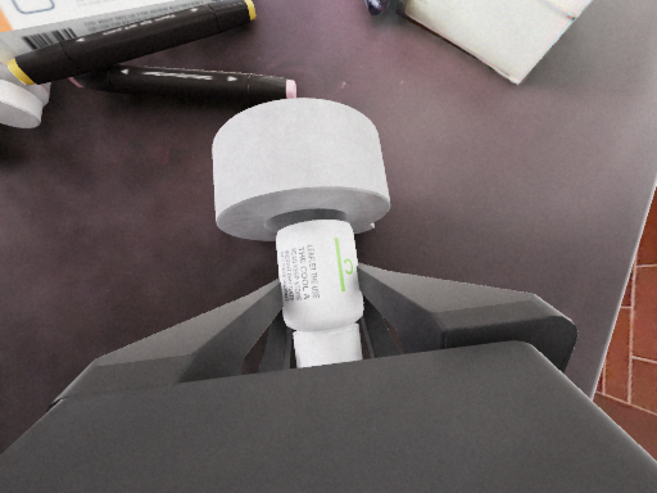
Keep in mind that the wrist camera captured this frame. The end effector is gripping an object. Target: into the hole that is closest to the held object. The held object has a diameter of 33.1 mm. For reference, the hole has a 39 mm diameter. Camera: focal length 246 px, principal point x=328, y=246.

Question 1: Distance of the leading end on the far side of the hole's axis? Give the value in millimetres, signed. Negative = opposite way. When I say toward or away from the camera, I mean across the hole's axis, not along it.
-6.9
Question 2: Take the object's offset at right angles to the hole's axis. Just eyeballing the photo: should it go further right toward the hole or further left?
It should go further left.
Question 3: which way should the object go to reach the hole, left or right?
left
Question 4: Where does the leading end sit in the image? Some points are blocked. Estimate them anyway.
x=313, y=229
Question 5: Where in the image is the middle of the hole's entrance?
x=306, y=222
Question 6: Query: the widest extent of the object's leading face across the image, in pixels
74
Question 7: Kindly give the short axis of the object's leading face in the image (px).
18
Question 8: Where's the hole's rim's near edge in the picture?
x=304, y=209
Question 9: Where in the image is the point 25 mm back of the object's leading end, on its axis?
x=320, y=286
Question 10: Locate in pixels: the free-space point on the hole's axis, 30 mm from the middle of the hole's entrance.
x=314, y=287
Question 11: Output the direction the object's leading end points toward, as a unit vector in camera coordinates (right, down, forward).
[-0.13, -0.98, 0.17]
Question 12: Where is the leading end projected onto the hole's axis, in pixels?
x=308, y=233
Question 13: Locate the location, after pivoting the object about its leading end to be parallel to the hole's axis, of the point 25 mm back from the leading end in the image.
x=320, y=286
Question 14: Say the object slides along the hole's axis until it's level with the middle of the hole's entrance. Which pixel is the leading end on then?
x=312, y=217
